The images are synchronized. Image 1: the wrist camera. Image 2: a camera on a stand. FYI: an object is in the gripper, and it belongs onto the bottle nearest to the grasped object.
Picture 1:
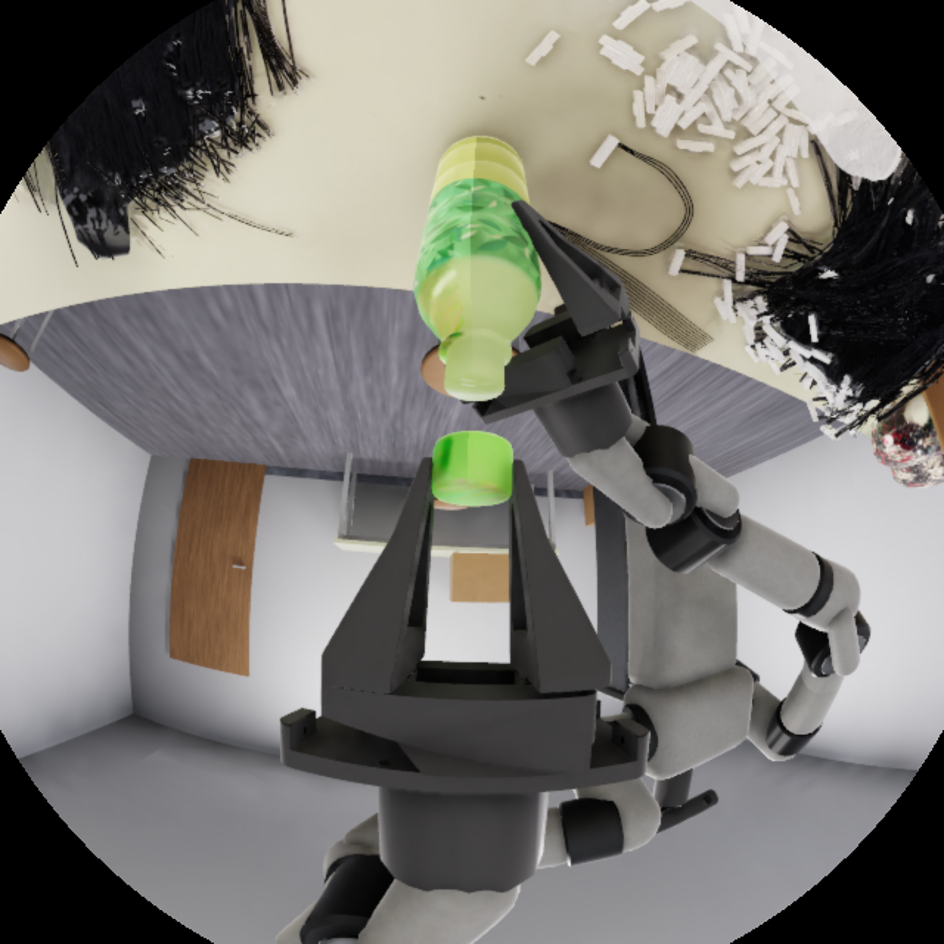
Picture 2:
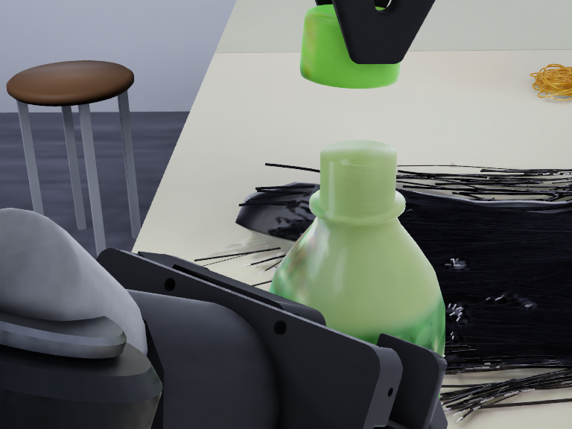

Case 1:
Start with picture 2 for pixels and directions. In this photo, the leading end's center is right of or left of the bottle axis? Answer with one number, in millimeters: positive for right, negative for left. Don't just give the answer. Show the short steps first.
Leading end at (349, 75), bottle at (358, 152)
Gap along the axis ≈ 25.3 mm
Pushed straight on, it lands at (348, 153)
Its miss has a component of 10.3 px left
Scale that way ≈ 3.19 px/mm
Offset = 10.3 / 3.19 = 3.2 mm
So: -3.2
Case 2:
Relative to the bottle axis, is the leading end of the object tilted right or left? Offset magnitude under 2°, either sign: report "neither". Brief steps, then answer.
Leading end at (349, 75)
10 mm back along its center line: (351, 42)
If it were straight, that would be at (349, 42)
The difference has a component of 2.1 px right
At about 3.37 px/mm, that's 2.1 / 3.37 = 0.6 mm
Its back end leans asin(0.6 / 10) = 3° that way, so its leading end points left
So: left
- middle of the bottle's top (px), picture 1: (474, 387)
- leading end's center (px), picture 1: (473, 449)
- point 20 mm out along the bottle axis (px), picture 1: (473, 432)
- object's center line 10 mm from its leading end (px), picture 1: (472, 473)
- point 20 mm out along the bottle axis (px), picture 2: (359, 91)
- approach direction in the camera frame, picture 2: [0.02, 0.90, 0.43]
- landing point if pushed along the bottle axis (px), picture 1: (474, 391)
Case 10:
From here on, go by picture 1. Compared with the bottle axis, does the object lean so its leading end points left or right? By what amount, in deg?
1° right
